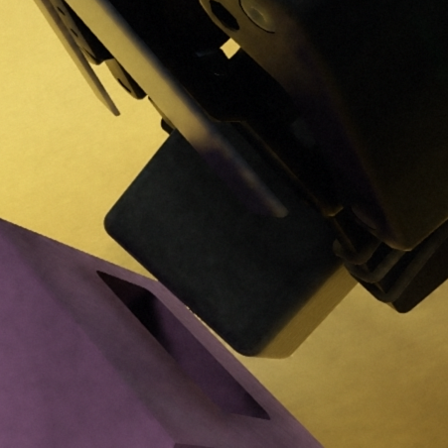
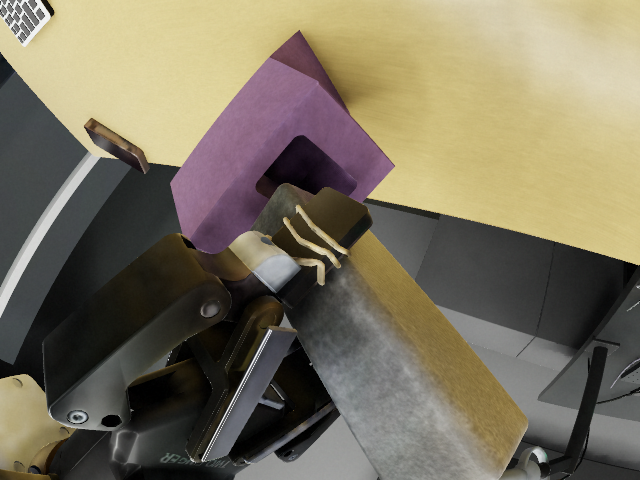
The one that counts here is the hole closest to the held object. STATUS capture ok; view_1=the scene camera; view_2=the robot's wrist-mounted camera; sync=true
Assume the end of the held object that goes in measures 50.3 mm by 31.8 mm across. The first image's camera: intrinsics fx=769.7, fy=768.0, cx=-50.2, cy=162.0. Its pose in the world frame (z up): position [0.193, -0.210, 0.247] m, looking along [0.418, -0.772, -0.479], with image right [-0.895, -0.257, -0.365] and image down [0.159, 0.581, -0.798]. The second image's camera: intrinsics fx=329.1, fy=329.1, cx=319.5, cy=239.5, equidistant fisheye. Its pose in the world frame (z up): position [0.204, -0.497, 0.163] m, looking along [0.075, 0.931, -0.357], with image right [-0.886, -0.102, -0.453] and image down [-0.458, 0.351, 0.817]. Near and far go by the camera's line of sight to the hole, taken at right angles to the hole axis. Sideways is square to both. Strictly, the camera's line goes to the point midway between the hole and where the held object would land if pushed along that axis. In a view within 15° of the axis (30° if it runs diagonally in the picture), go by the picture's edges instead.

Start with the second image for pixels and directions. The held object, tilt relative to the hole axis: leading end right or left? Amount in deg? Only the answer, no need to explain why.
1 deg right
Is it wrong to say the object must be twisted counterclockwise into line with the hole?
Yes
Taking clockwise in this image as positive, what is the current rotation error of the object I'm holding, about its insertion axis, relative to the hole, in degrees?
-8°
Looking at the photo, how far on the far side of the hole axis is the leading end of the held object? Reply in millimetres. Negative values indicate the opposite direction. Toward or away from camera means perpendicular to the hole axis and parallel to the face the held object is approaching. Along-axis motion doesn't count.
+2.7
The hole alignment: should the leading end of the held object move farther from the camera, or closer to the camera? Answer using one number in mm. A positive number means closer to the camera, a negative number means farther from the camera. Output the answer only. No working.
+2.7
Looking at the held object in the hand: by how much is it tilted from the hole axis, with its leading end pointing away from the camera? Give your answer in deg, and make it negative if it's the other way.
+1
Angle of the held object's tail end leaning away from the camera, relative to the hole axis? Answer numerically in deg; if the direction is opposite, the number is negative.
-1
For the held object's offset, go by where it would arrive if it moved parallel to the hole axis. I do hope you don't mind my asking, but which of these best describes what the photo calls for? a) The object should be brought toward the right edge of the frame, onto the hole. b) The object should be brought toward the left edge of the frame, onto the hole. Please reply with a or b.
a
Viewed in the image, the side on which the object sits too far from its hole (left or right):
Left
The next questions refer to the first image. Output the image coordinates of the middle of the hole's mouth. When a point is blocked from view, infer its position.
(180, 341)
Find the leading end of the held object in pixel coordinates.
(185, 293)
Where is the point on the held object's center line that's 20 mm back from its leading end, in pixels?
(237, 233)
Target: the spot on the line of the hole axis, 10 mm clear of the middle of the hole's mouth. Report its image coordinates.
(204, 314)
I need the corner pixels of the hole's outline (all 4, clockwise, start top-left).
(90, 267), (150, 289), (276, 421), (220, 411)
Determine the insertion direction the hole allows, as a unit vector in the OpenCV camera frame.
[-0.58, 0.78, 0.23]
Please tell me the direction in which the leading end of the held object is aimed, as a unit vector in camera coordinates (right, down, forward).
[-0.57, 0.79, 0.23]
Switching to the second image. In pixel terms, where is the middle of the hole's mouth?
(310, 185)
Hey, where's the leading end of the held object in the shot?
(302, 222)
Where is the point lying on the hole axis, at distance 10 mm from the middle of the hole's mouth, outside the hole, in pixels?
(320, 196)
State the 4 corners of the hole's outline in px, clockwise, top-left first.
(299, 131), (360, 183), (319, 228), (251, 188)
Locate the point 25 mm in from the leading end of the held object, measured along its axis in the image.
(327, 257)
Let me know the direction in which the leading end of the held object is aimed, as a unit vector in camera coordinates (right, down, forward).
[-0.45, -0.62, 0.64]
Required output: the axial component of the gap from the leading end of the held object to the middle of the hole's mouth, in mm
13.3
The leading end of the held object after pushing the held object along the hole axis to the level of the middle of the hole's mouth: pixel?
(290, 207)
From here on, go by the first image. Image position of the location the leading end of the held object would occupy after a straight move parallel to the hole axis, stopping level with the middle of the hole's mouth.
(152, 331)
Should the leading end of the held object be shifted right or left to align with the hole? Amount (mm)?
6.9 mm right
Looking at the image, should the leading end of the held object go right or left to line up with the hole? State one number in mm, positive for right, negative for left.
+6.9
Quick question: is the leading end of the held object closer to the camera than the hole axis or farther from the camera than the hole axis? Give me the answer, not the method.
closer
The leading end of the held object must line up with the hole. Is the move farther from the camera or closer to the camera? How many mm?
12.9 mm farther
